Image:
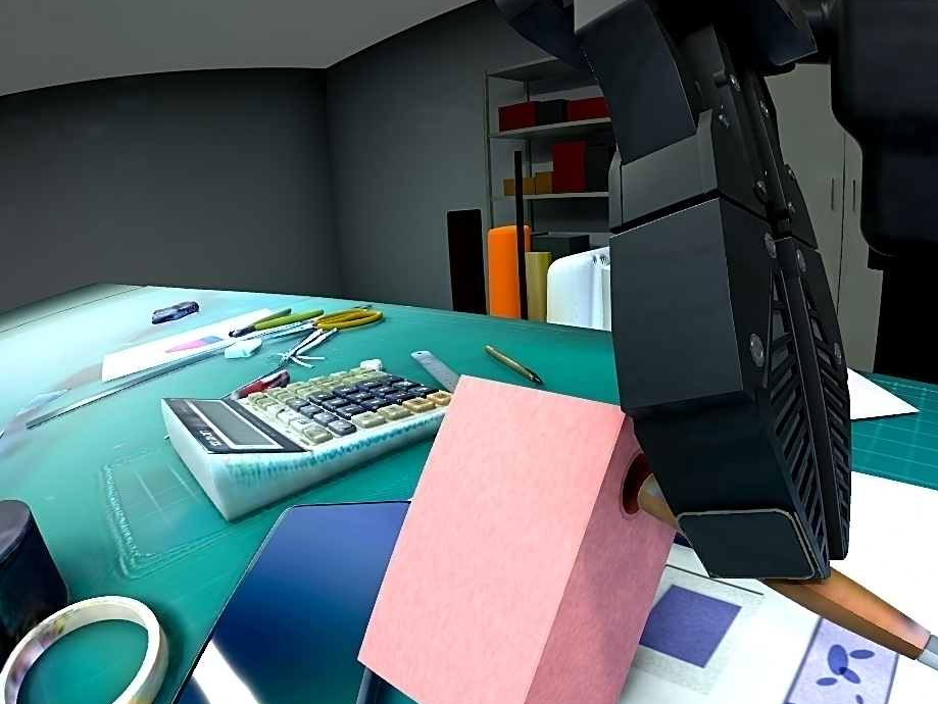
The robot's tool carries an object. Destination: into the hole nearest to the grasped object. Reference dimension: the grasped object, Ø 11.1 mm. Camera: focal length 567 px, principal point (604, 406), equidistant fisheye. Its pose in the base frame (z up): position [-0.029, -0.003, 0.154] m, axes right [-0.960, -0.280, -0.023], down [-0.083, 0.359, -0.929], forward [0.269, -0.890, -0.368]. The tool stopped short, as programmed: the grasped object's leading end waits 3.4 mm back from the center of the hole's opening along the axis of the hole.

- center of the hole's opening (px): (638, 483)
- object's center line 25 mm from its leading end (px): (730, 536)
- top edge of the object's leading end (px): (658, 469)
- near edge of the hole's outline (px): (624, 479)
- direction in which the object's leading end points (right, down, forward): [-0.74, -0.40, 0.55]
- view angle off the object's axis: 65 deg
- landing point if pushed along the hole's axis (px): (636, 485)

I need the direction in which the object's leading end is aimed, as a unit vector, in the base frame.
[0.89, -0.42, 0.19]

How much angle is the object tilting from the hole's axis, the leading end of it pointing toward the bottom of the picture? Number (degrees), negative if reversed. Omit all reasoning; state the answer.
-15

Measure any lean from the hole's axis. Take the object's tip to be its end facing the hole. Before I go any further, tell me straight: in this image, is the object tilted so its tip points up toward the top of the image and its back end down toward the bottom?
Yes

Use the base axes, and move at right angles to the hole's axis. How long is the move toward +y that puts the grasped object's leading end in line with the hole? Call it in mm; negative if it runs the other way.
-1

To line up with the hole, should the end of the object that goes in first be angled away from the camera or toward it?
toward

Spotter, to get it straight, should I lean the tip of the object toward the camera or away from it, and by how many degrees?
Toward the camera, 3°

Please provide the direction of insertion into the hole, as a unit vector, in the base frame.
[0.97, -0.26, 0.00]

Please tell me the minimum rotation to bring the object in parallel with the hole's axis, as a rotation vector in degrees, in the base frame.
[3, 10, 10]
